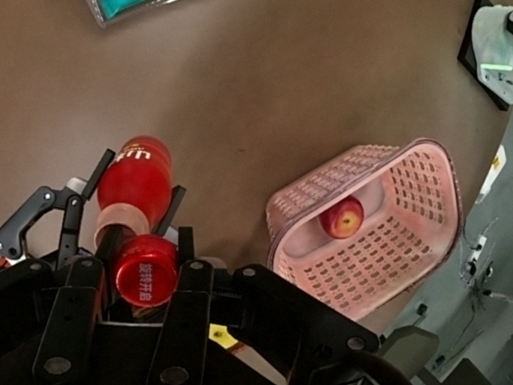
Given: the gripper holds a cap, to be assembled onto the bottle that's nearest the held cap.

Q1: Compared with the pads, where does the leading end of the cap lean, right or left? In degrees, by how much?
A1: Left, 0.5°
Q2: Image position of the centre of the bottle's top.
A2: (117, 243)
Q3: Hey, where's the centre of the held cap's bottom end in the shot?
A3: (148, 261)
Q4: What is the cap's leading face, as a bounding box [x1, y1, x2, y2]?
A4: [117, 233, 179, 286]
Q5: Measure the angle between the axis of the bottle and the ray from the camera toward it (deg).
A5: 29.3°
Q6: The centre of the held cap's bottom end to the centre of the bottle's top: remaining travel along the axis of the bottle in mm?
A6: 13 mm
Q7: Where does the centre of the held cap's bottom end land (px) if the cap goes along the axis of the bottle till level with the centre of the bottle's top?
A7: (150, 248)
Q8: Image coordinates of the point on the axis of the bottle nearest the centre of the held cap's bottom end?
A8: (112, 255)
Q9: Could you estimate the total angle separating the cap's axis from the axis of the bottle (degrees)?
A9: 3.3°
